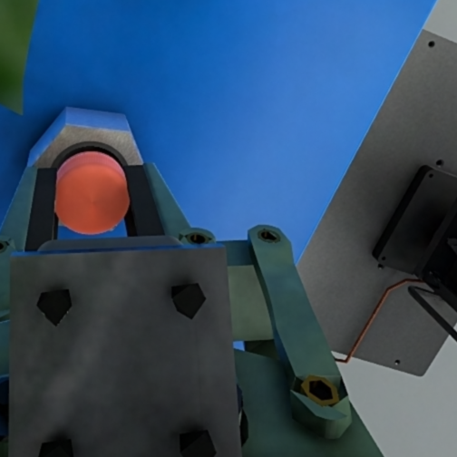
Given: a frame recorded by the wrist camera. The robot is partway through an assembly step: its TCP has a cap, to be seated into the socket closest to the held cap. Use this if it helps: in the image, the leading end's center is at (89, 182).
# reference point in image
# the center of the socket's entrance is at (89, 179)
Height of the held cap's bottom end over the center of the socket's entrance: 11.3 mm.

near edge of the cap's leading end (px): (87, 150)
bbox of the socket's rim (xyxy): [53, 146, 125, 211]
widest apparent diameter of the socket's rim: 72 px
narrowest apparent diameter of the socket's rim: 65 px
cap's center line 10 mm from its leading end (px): (91, 195)
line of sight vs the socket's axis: 28°
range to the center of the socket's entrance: 19.9 cm
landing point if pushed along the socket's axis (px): (88, 169)
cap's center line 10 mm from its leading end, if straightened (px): (91, 196)

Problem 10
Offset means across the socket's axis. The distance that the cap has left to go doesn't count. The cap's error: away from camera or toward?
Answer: Toward the camera.

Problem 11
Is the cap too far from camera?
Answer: No

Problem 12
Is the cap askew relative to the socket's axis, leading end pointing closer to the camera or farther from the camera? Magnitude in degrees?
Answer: farther, 1°
